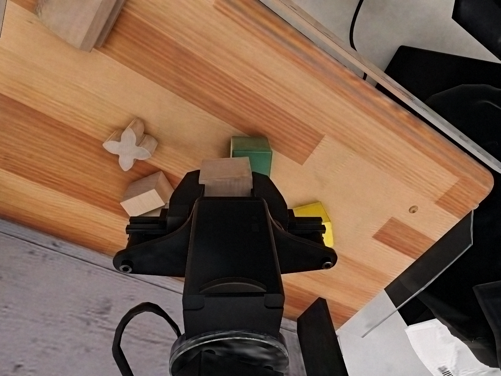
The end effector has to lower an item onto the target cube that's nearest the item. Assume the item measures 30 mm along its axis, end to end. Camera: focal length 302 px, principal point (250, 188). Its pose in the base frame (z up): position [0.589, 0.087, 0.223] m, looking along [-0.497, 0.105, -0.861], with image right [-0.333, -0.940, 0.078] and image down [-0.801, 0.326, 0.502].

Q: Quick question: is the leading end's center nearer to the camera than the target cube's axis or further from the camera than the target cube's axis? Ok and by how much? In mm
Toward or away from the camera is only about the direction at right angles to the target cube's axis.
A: nearer, 4.7 mm

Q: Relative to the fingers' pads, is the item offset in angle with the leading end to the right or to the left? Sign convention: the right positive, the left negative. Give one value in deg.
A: 0.0

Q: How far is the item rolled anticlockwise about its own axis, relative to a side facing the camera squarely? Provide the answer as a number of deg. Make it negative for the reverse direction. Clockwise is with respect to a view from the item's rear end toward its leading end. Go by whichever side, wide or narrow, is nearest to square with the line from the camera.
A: 3.0

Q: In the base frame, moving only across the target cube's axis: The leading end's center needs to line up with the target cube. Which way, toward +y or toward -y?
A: -y

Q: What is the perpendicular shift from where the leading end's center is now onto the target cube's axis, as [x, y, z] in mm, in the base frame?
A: [-9.1, -15.5, 0.0]

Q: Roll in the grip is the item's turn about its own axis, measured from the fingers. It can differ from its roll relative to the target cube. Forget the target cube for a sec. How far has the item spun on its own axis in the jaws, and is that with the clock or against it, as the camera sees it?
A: 5.2 degrees against the clock

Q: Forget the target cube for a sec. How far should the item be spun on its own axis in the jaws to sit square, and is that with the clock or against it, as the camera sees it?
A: 5.2 degrees with the clock

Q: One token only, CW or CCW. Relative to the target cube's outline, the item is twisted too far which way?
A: CCW

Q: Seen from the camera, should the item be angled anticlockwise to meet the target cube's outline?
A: No

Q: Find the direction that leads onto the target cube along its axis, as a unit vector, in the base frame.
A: [0.00, 0.00, -1.00]

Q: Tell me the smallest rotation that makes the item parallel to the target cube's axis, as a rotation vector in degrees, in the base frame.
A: [0, -1, 0]

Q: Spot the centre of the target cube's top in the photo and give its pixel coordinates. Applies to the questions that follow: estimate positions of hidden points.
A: (251, 169)

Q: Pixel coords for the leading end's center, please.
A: (226, 177)

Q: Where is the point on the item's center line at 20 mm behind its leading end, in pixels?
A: (227, 192)

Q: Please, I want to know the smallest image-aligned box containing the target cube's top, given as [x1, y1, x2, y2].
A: [230, 149, 273, 187]

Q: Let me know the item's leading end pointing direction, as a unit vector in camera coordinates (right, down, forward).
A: [-0.08, -0.48, 0.87]

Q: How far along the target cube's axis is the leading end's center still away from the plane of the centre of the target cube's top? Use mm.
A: 17.9 mm

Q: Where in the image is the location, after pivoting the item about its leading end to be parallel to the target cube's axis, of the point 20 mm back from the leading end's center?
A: (227, 193)

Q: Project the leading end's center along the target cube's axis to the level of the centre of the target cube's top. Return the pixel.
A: (226, 165)

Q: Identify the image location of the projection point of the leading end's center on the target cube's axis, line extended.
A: (253, 181)
